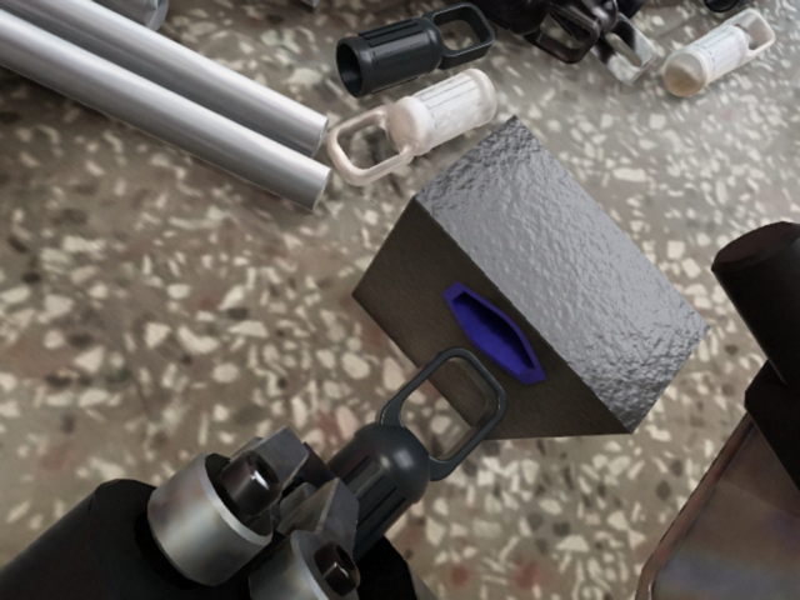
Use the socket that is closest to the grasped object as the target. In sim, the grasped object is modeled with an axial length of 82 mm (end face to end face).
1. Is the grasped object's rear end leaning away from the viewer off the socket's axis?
Yes
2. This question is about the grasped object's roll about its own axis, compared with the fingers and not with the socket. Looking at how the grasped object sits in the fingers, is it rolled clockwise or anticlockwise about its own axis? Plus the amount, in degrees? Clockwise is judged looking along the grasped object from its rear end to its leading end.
Anticlockwise, 5 degrees
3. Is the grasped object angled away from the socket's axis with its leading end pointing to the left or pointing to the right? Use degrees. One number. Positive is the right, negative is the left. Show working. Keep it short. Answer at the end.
Leading end at (482, 371)
50 mm back along its center line: (367, 485)
If it were straight, that would be at (371, 488)
The difference has a component of 5.2 px to the left
At about 3.55 px/mm, that's 5.2 / 3.55 = 1.5 mm
Its rear end leans asin(1.5 / 50) = 2° that way, so its leading end points to the right
=> 2
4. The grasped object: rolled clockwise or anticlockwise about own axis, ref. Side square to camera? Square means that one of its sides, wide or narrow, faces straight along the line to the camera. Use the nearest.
Clockwise
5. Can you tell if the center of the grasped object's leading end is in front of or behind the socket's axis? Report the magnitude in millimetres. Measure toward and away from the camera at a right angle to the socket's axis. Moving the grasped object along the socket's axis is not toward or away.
Behind, 10.6 mm
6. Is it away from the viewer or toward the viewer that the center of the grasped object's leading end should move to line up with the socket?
Toward
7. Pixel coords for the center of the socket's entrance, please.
(492, 334)
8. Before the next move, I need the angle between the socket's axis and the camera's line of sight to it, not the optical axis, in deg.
64 degrees
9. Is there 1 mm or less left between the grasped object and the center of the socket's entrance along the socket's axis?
No
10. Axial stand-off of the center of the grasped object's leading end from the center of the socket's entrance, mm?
6.6 mm
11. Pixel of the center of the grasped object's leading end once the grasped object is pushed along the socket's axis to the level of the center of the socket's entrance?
(495, 357)
